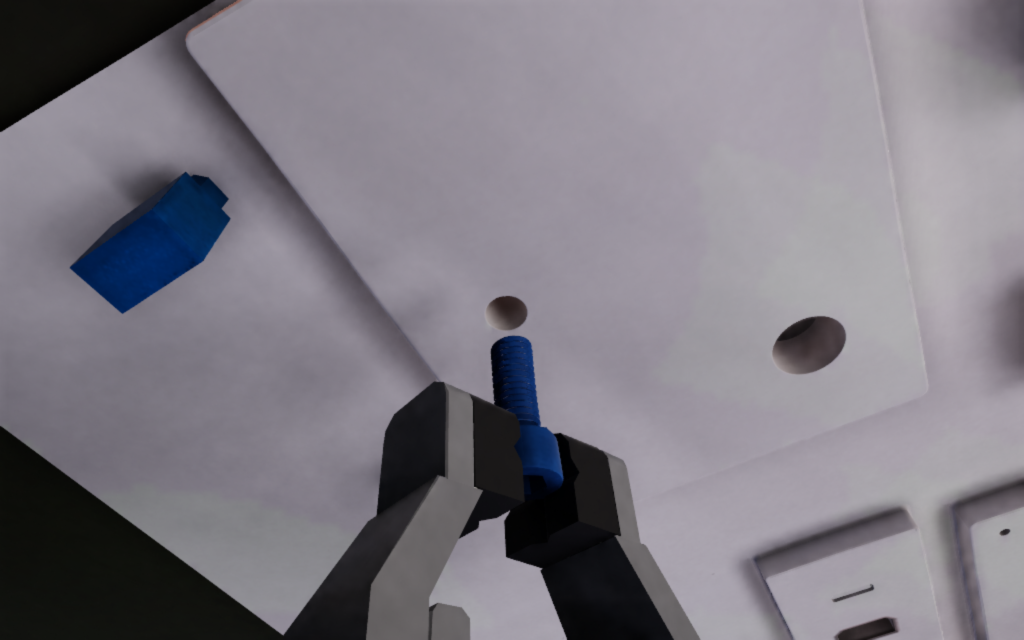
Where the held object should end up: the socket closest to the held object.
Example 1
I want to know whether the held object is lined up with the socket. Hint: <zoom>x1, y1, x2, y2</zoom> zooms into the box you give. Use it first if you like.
<zoom>360, 190, 670, 500</zoom>
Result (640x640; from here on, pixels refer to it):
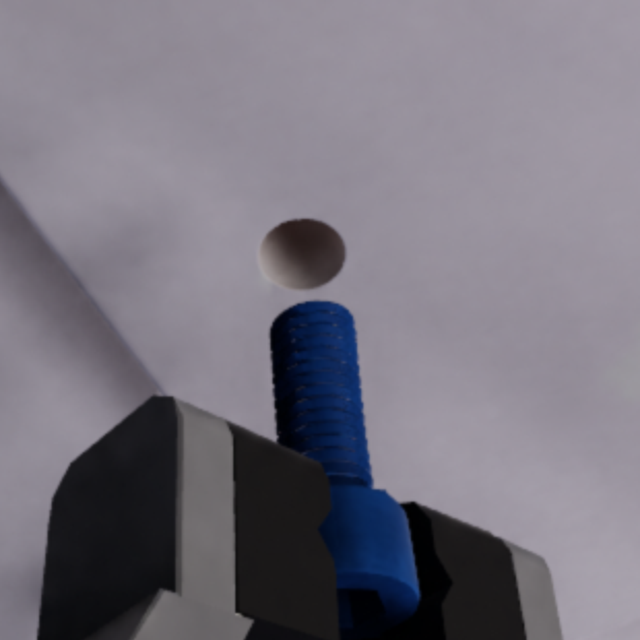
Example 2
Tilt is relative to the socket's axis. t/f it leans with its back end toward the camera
false
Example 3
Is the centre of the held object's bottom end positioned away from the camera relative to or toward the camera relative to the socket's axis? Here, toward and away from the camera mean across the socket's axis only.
Toward
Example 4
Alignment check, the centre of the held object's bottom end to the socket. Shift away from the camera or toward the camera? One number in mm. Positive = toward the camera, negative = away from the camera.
-6.7
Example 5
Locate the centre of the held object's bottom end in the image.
(312, 326)
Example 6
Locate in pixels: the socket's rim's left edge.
(259, 260)
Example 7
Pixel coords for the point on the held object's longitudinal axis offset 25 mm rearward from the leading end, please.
(335, 576)
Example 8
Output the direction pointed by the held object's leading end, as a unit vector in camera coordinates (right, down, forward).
[-0.08, -0.77, 0.63]
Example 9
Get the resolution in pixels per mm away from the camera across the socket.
7.7
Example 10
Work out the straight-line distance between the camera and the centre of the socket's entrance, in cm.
14.8 cm
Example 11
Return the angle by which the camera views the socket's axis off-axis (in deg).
34 deg
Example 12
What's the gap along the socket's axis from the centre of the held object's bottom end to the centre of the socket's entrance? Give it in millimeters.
21.2 mm
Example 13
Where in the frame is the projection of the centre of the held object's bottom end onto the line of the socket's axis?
(315, 382)
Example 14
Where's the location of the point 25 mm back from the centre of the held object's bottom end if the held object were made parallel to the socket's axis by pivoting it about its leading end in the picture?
(333, 523)
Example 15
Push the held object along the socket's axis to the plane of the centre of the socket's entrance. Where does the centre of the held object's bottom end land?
(298, 203)
